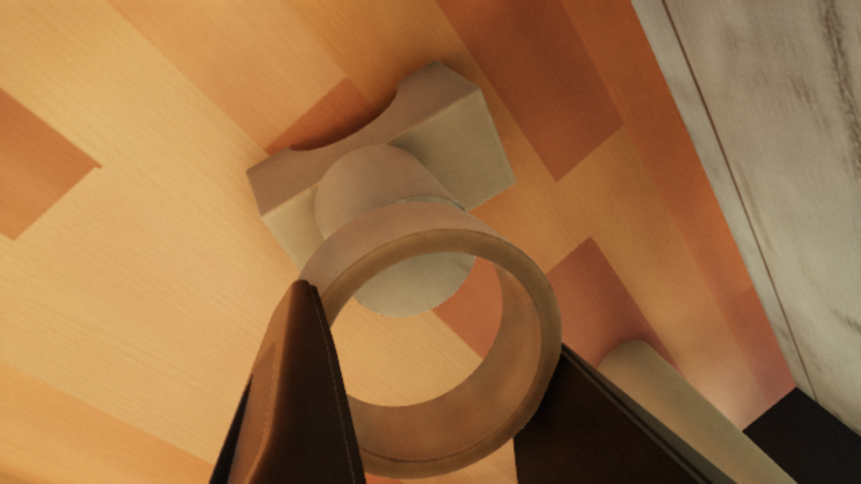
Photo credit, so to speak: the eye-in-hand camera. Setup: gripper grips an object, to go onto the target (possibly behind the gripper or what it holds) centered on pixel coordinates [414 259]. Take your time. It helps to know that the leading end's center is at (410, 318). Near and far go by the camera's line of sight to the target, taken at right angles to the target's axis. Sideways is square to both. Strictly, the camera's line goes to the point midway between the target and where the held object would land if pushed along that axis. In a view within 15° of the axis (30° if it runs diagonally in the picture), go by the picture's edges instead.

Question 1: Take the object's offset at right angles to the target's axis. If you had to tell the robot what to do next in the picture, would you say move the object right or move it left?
I'd say move it right.
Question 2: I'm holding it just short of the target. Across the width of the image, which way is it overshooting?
To the left.
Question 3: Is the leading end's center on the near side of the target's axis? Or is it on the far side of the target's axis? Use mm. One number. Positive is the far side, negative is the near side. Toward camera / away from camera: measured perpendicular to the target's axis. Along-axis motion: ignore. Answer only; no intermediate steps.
-6.9
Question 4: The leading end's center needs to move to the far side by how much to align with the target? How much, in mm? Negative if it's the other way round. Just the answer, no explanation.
6.9
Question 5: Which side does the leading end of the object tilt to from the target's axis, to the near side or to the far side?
Far side
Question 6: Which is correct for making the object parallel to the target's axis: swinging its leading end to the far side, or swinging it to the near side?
Near side
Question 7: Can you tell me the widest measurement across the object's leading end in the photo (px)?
244 px
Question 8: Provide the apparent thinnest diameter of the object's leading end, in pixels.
212 px
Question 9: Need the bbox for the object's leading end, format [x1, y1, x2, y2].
[286, 201, 521, 424]
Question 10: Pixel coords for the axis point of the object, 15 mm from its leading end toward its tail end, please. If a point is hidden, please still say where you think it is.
(437, 362)
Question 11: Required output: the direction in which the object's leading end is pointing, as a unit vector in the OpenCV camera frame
[-0.29, -0.30, 0.91]
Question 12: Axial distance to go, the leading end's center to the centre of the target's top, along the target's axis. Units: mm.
22.3 mm
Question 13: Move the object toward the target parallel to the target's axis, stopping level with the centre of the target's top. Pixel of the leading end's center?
(371, 253)
